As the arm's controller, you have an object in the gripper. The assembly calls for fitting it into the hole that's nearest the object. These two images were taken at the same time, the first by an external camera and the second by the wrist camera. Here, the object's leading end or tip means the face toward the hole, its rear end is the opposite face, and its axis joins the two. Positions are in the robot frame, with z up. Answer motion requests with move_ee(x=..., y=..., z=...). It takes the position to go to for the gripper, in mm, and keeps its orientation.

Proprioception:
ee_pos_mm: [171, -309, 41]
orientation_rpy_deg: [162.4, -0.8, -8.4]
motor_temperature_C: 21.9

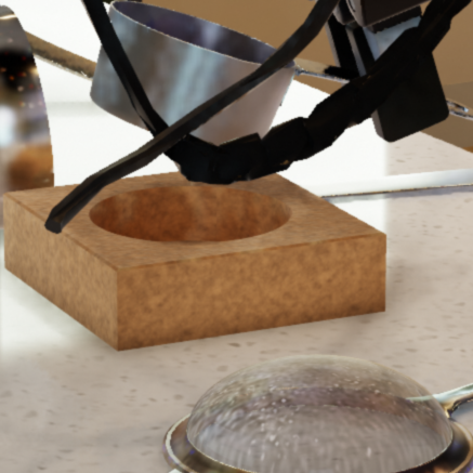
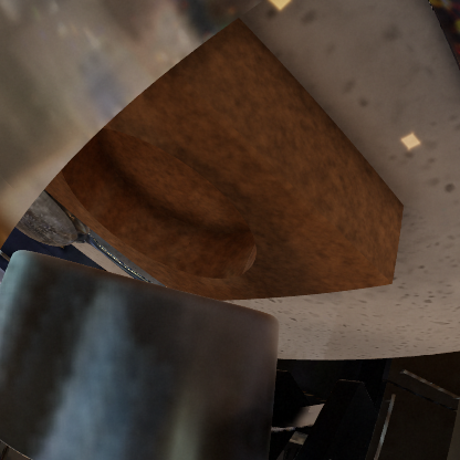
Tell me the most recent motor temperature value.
21.9 C
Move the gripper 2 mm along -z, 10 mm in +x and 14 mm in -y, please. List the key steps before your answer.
Now at [171, -309, 41]
Move by [10, -14, -2]
x: 171 + 10 = 181
y: -309 - 14 = -323
z: 41 - 2 = 39
Answer: move_ee(x=181, y=-323, z=39)
